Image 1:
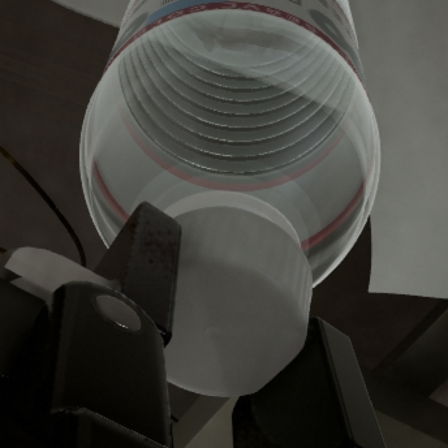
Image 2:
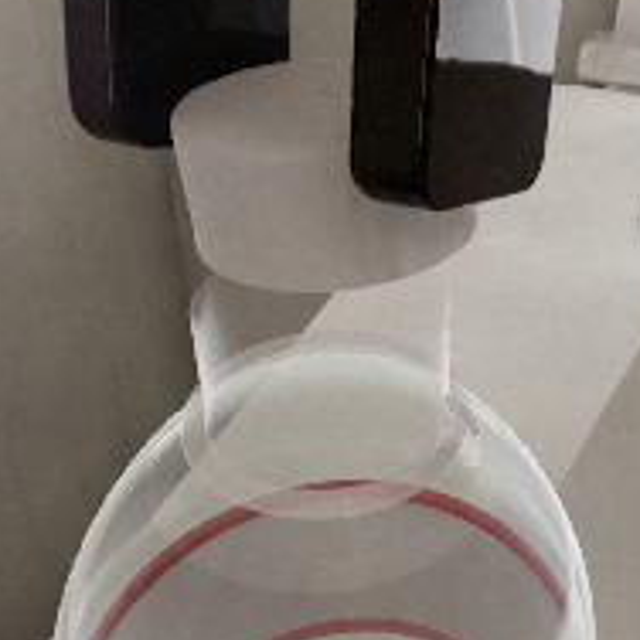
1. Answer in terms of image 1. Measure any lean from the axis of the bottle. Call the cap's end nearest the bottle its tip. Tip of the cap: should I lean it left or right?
Left.
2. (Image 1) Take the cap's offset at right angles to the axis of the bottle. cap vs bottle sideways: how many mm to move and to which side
0.7 mm, left
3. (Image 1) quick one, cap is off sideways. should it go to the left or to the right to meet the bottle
to the left
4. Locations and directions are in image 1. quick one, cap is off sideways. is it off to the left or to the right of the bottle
to the right
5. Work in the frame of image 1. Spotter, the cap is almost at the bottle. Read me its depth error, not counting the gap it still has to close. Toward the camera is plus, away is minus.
+8.4 mm
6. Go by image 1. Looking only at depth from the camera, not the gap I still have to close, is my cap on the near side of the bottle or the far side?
It's on the near side.
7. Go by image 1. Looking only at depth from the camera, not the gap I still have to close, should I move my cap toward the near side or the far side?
Toward the far side.
